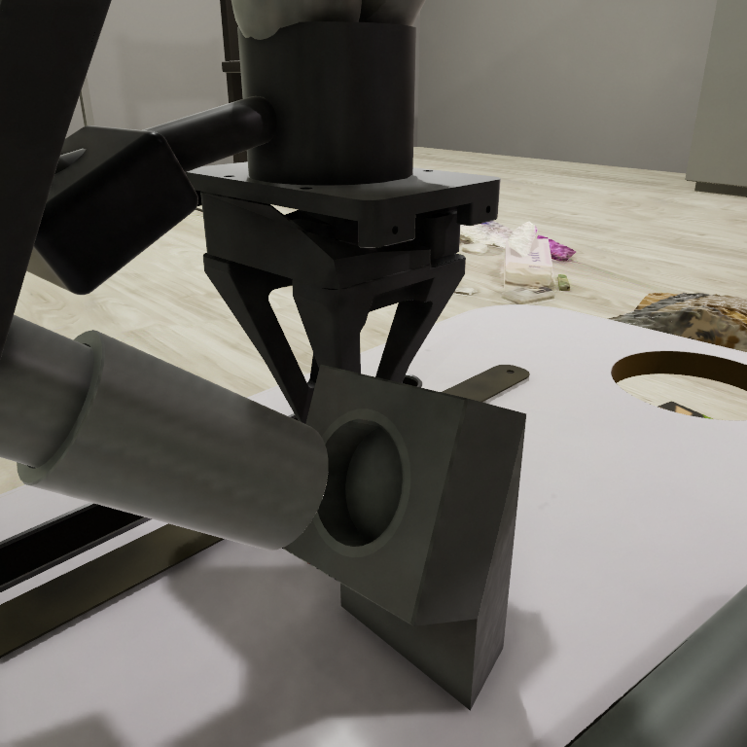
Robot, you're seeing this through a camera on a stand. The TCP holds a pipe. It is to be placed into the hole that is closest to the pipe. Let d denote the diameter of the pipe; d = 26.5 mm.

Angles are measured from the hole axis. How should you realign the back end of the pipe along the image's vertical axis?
Tilt it down
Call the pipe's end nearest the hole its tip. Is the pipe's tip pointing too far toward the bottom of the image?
Yes
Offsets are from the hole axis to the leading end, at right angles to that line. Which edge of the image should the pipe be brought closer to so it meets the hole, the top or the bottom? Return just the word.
top
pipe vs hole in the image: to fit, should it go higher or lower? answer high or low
high
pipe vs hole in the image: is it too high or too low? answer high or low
low
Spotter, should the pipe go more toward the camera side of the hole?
No
